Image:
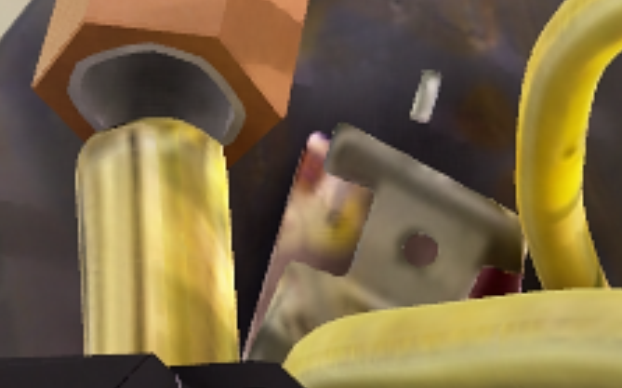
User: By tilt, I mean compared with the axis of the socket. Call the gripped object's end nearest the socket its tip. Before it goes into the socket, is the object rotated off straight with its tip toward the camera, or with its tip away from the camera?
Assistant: It's rotated with its tip toward the camera.
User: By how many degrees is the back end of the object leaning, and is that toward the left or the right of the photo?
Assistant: 16°, toward the right.
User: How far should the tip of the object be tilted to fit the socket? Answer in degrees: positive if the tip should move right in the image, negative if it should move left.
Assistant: +16°
